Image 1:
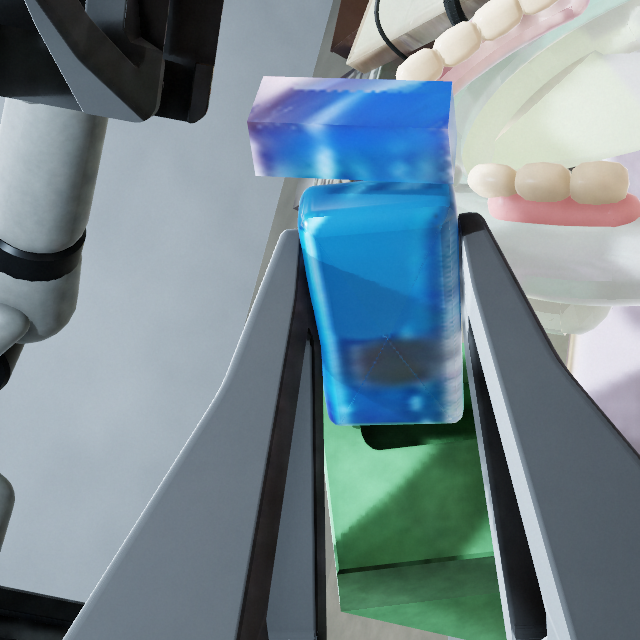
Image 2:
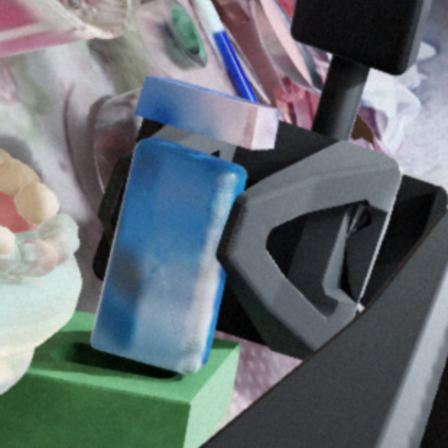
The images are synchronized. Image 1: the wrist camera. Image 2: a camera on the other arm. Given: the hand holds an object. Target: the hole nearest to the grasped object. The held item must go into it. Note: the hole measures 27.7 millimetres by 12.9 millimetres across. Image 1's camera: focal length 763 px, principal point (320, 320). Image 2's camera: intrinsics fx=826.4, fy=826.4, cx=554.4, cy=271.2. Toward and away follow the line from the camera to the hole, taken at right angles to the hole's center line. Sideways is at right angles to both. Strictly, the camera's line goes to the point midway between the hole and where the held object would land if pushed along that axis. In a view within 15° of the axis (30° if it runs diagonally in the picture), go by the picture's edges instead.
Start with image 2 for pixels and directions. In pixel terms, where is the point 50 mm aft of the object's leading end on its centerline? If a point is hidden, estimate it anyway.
(187, 154)
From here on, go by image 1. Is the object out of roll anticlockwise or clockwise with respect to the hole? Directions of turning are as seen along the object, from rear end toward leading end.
Clockwise
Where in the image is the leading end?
(394, 407)
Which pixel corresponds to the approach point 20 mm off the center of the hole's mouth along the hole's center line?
(437, 352)
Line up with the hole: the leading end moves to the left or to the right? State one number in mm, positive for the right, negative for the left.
+7
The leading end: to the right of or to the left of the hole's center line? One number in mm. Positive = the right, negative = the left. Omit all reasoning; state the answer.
-7
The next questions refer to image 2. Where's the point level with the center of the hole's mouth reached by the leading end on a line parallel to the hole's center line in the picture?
(146, 367)
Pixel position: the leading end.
(148, 359)
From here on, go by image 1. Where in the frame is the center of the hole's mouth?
(430, 414)
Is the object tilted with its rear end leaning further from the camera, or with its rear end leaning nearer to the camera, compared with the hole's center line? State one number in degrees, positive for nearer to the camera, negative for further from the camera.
0
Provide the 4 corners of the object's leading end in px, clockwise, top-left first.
(330, 389), (457, 387), (461, 427), (329, 429)
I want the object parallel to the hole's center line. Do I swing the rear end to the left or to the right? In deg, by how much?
Right, 1°
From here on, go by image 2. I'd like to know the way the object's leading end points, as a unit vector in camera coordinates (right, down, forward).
[-0.27, 0.94, 0.19]
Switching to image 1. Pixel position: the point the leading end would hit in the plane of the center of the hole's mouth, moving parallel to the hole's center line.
(394, 412)
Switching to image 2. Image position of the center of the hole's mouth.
(118, 360)
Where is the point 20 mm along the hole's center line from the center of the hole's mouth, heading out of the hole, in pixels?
(131, 280)
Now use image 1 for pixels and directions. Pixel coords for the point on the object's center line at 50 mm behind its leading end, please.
(393, 212)
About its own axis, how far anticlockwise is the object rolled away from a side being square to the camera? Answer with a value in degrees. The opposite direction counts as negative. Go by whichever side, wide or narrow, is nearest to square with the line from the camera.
+1
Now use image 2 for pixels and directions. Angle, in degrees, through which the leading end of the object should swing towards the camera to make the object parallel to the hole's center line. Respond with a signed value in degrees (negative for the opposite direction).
+1
